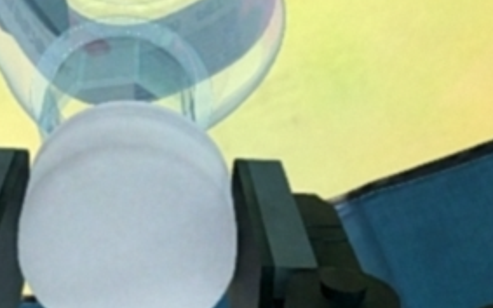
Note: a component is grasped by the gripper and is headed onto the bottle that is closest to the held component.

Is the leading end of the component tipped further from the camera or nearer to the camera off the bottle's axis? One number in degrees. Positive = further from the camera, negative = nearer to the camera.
4.4
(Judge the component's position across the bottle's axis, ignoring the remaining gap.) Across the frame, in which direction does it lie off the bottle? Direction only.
right
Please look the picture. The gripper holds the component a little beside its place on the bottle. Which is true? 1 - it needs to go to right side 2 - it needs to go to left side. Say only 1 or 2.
2
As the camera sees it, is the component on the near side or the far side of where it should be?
the far side
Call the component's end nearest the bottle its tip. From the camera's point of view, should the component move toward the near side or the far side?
Toward the near side.
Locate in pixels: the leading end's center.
(129, 193)
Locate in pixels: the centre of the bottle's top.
(118, 145)
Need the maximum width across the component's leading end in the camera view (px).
204 px
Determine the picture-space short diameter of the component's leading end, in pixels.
179 px
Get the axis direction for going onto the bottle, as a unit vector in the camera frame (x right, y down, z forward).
[0.05, -0.40, 0.92]
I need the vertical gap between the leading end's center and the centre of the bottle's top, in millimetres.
7 mm
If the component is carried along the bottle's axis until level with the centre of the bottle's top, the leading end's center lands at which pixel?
(130, 169)
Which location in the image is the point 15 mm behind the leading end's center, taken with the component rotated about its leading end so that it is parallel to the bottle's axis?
(126, 251)
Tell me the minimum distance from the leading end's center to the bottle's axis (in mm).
5 mm
